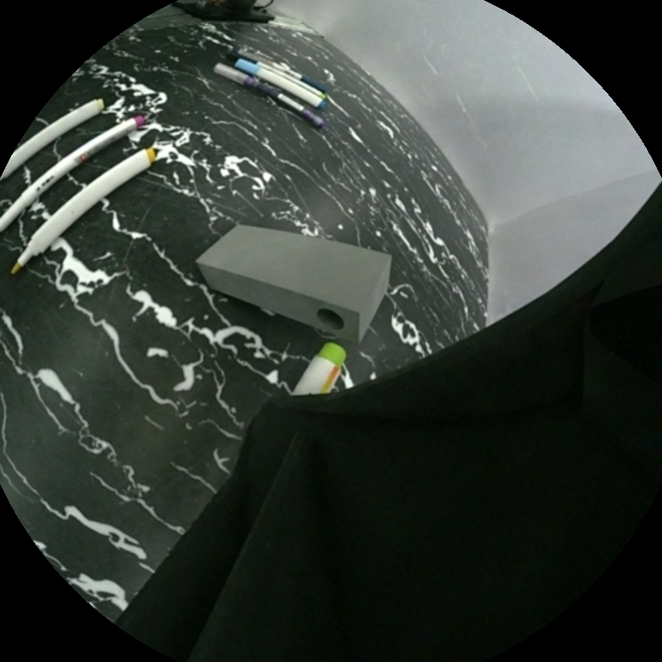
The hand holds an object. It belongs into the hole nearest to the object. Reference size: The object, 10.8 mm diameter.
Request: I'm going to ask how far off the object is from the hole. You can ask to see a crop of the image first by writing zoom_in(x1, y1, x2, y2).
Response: zoom_in(260, 280, 400, 420)
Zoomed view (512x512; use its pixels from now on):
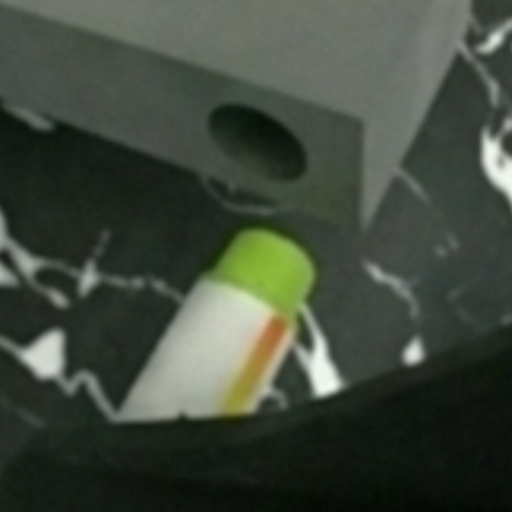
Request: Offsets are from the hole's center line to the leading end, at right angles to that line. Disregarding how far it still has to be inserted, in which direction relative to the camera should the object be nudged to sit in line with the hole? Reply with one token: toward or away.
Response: toward
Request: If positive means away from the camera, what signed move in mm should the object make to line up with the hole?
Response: -1.3 mm
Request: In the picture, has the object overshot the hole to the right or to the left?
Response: It has overshot to the right.
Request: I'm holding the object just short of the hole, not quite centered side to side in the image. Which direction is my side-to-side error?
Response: Rightward.
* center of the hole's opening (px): (257, 144)
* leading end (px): (276, 256)
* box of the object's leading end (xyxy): [237, 227, 316, 283]
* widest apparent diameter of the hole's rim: 112 px
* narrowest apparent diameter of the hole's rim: 59 px
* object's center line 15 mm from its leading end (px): (206, 379)
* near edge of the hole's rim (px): (271, 116)
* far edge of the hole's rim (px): (244, 169)
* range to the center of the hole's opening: 9.7 cm
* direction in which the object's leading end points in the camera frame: [0.45, -0.74, 0.50]
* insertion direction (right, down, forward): [0.45, -0.74, 0.50]
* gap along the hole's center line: 9.5 mm
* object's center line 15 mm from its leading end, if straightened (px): (204, 379)
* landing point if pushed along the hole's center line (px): (315, 186)
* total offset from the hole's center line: 7.7 mm
